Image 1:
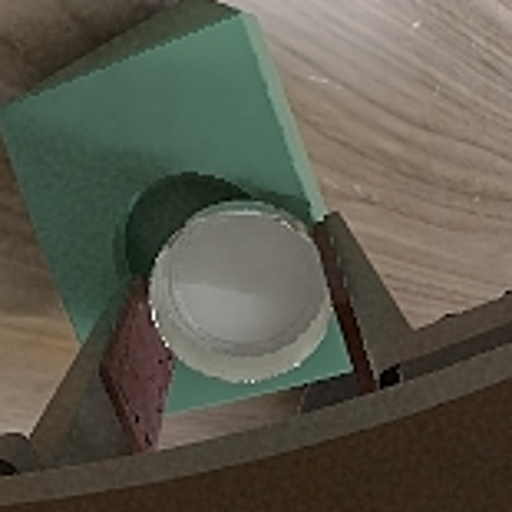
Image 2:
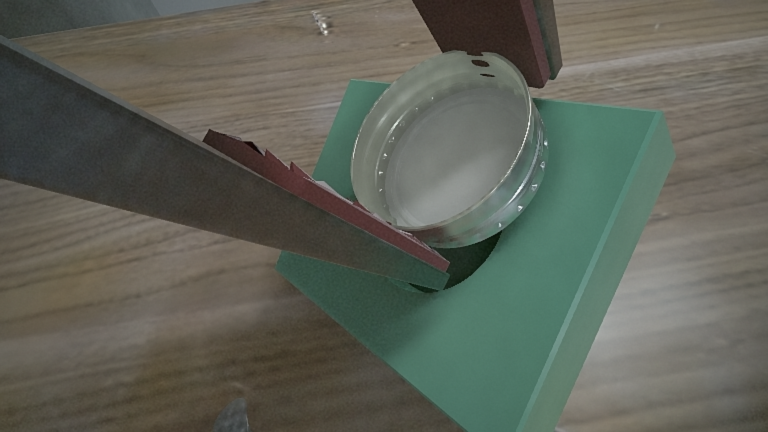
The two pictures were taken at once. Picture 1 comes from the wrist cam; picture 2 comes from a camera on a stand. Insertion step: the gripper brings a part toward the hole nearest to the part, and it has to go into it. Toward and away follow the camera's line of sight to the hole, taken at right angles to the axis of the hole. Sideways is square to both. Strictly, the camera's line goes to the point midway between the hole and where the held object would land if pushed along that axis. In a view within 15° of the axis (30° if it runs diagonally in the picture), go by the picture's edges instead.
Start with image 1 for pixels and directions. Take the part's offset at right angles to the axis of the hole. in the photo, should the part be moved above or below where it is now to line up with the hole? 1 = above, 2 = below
1

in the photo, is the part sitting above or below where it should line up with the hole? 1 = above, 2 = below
2

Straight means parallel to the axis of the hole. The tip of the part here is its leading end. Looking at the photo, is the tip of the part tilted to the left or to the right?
To the left.

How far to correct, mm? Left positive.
12.7 mm

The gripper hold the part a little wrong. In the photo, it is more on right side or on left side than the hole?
Right side

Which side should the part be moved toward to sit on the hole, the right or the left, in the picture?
left
